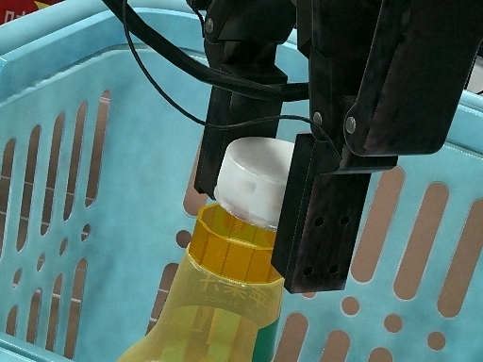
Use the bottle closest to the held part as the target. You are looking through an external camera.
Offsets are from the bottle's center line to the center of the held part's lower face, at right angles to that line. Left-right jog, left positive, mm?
6.4 mm
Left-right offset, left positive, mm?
-6.4 mm
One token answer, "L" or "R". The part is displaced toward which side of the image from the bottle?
R
